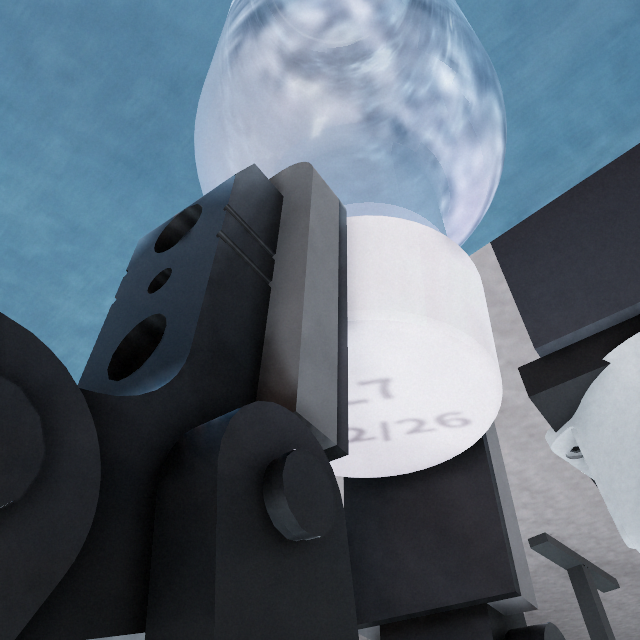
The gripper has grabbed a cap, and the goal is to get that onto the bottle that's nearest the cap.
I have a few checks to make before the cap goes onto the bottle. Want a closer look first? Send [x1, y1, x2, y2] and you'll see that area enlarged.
[210, 130, 560, 480]
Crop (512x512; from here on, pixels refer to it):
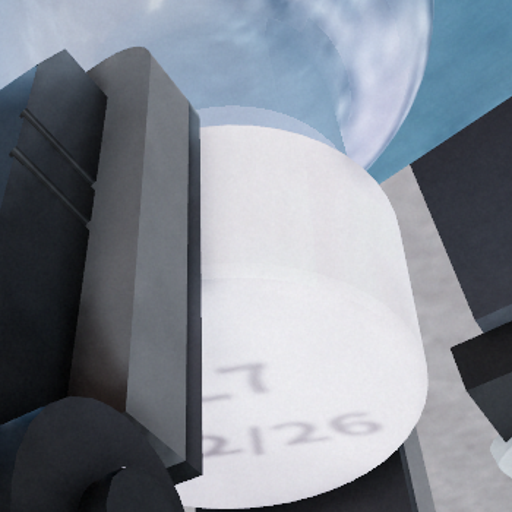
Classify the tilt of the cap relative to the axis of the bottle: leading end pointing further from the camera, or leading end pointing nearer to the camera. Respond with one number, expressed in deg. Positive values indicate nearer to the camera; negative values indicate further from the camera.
1
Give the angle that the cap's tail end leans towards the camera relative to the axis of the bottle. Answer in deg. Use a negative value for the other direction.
-1
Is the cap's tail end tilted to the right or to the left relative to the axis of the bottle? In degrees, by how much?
left, 3 degrees
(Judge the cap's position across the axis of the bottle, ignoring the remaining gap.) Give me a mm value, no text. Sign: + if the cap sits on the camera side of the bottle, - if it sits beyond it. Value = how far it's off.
-2
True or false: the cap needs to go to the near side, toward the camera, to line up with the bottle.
True
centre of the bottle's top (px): (222, 222)
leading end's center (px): (226, 264)
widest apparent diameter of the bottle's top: 271 px
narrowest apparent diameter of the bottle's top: 207 px
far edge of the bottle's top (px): (234, 315)
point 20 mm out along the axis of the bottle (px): (243, 383)
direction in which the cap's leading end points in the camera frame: [0.02, -0.71, 0.70]
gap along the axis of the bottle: 4 mm
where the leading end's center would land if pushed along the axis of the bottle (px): (223, 236)
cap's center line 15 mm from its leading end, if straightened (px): (242, 387)
